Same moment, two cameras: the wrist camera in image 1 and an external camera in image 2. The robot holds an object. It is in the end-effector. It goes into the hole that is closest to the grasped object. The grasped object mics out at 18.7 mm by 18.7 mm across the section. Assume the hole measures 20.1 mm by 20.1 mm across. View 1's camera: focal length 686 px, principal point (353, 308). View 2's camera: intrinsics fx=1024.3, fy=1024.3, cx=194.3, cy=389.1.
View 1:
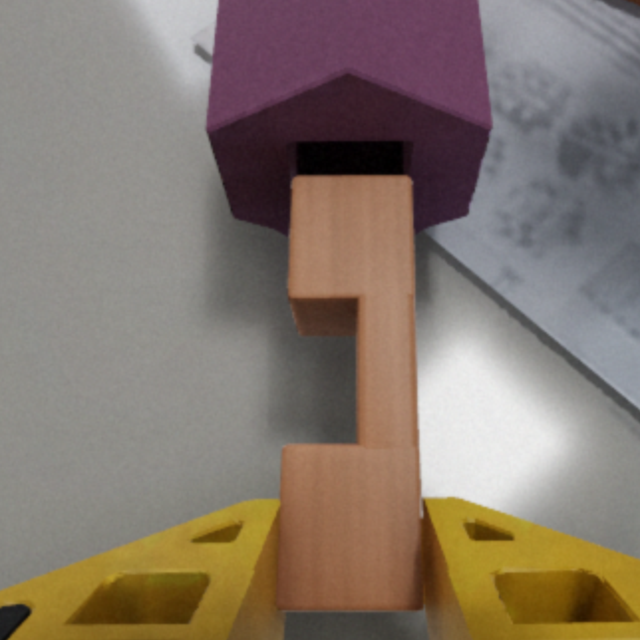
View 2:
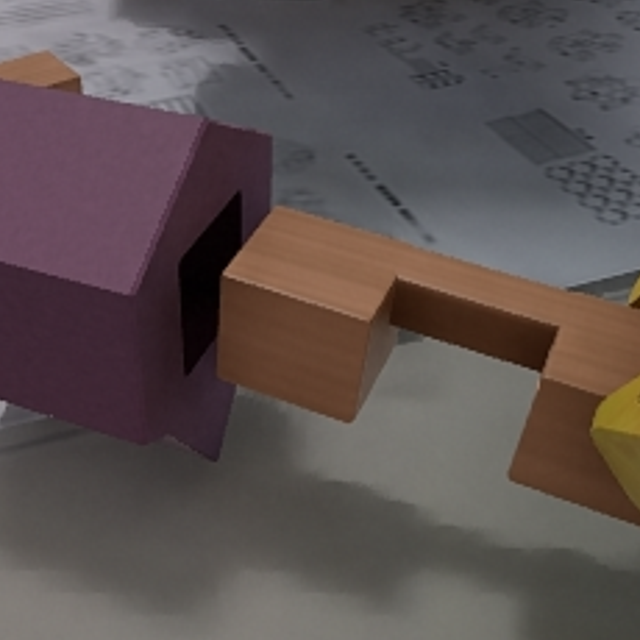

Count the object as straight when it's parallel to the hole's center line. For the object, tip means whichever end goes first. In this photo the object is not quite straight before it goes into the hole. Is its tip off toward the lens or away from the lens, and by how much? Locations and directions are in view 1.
Toward the lens, 4°
